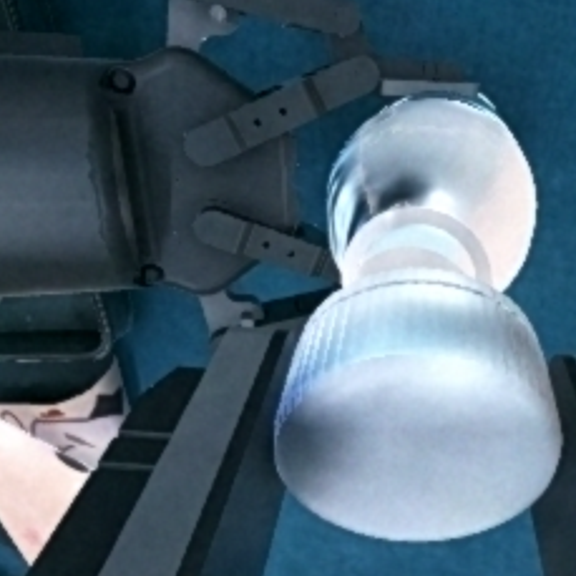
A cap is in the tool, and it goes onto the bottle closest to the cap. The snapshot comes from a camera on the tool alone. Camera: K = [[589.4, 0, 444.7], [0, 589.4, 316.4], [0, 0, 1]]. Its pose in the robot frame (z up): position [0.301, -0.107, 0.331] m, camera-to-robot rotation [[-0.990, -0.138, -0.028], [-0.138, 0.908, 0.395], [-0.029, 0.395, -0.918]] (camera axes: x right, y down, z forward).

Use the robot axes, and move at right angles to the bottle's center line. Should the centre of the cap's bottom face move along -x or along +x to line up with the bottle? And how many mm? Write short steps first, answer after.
Move right ≈ -3.0 mm, along [-1.00, 0.05, 0.00]
Move farther from the camera ≈ 5.9 mm, along [0.05, 1.00, 0.00]
x: -3.0 × -1.0 + 5.9 × 0.05 = 3.3 mm
Answer: +x, 3.3 mm

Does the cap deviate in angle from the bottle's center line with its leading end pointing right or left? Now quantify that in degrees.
left, 5 degrees

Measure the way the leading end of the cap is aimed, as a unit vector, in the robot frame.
[0.08, -0.26, -0.96]

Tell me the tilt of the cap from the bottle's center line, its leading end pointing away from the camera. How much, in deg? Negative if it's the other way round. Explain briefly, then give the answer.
Leading end at [420, 364]
10 mm back along its center line: [418, 421]
If it were straight, that would be at [414, 404]
The difference has a component of 18.2 px farther from the camera
At about 7.06 px/mm, that's 18.2 / 7.06 = 2.6 mm
Its back end leans asin(2.6 / 10) = 15° that way, so its leading end points closer to the camera
Answer: -15

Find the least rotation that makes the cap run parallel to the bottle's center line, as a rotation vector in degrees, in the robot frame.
[15, 5, 0]

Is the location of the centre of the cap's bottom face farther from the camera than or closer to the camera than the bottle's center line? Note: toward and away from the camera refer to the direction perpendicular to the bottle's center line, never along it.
closer

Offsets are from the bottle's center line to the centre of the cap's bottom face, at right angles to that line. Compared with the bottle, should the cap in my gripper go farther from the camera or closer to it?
It should go farther from the camera.

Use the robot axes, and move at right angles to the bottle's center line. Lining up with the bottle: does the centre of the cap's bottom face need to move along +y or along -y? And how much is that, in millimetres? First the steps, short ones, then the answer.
Move right ≈ -3.0 mm, along [-1.00, 0.05, 0.00]
Move farther from the camera ≈ 5.9 mm, along [0.05, 1.00, 0.00]
y: -3.0 × 0.05 + 5.9 × 1.0 = 5.8 mm
Answer: +y, 5.8 mm
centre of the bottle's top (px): [410, 311]
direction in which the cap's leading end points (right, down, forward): [-0.02, -0.63, 0.78]
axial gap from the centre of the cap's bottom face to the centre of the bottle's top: 31.1 mm
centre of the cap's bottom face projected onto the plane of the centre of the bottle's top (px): [431, 285]
